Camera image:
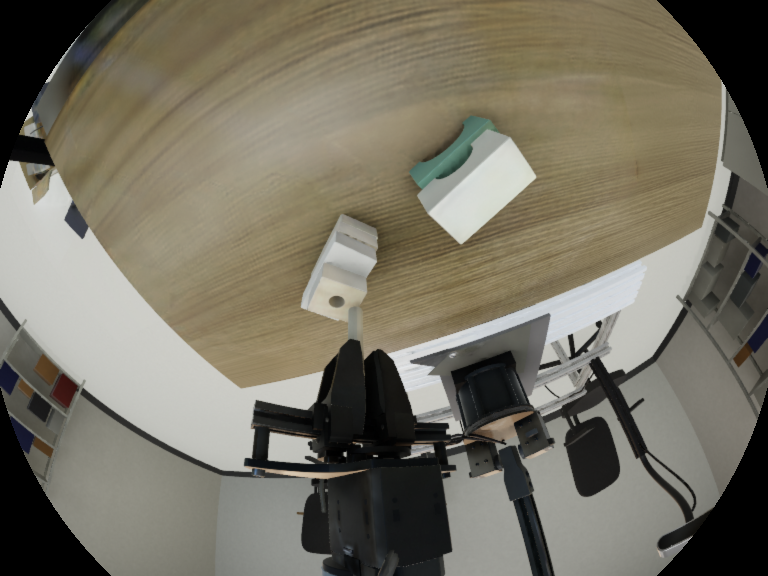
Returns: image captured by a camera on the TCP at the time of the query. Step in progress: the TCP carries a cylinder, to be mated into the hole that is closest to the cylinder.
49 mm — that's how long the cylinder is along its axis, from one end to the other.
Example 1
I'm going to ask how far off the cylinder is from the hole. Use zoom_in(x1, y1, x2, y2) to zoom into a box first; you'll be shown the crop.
zoom_in(310, 240, 410, 340)
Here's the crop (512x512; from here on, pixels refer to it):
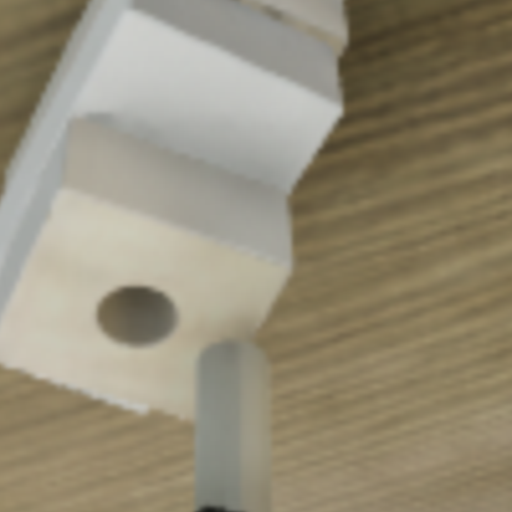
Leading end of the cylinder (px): [232, 362]
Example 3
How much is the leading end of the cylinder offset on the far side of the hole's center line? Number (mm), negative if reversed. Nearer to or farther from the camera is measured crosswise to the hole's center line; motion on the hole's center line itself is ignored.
+3.7
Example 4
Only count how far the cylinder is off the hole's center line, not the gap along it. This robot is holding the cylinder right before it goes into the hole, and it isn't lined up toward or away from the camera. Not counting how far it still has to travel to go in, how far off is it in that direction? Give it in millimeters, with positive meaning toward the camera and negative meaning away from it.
-3.7 mm
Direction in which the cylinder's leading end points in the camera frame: [-0.07, -0.72, 0.69]
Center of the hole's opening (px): [137, 317]
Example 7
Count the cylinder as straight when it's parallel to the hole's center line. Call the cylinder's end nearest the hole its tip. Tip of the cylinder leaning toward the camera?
Yes
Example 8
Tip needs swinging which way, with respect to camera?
Away from the camera.
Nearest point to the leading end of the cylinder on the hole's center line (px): [136, 339]
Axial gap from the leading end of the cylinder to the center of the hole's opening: 3.9 mm
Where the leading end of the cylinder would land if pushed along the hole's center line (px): [231, 340]
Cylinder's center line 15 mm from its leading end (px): [233, 465]
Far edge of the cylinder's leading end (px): [231, 385]
